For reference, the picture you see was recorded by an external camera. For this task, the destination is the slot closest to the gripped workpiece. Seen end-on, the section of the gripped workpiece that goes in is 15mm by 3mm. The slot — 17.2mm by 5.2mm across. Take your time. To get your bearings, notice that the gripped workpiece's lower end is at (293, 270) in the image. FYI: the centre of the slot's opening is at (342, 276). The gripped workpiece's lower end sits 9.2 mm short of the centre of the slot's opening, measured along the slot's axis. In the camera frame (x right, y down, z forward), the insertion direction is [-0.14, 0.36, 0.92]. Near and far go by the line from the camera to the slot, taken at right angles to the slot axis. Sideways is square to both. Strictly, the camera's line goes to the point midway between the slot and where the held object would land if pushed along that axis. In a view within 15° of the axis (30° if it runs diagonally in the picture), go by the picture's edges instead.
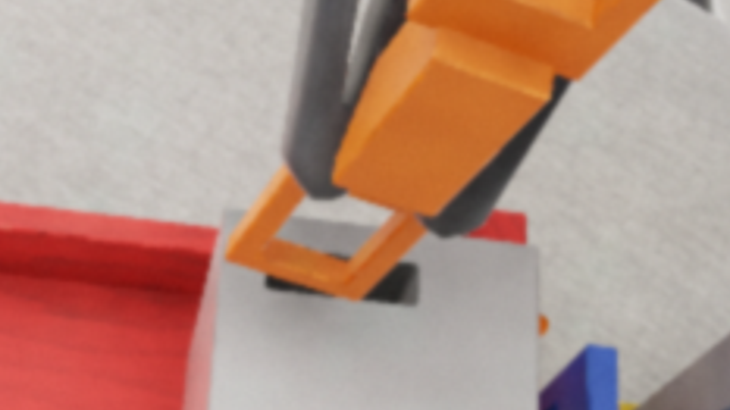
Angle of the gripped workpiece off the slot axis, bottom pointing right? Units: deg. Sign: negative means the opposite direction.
-11
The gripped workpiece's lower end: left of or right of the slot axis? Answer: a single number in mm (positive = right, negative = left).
-5.1
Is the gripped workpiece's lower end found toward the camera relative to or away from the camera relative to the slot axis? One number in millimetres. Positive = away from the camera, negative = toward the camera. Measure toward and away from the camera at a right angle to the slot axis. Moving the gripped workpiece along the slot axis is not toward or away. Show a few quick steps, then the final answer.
Bottom at (293, 270), slot at (342, 276)
Gap along the axis ≈ 9.2 mm
Pushed straight in, it lands at (281, 305)
Its miss has a component of 49.6 px toward the camera
Scale that way ≈ 8.21 px/mm
Offset = 49.6 / 8.21 = 6.0 mm
So: -6.0
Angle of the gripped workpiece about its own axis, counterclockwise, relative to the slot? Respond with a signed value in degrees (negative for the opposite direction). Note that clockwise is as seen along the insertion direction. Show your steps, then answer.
Across its bottom, its midline runs from (225, 248) to (360, 291)
Matched to the slot, that would run from (224, 256) to (360, 284)
So it's rolled about 6° clockwise
So: -6
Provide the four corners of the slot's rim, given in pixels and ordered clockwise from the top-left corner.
(267, 246), (419, 264), (418, 306), (264, 288)
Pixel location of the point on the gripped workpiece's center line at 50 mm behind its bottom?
(515, 13)
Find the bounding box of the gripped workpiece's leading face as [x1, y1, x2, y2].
[223, 236, 362, 303]
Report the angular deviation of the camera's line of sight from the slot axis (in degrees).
27°
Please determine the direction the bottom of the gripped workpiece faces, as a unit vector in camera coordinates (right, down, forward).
[-0.32, 0.33, 0.89]
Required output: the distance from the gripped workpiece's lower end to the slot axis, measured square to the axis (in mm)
7.9 mm
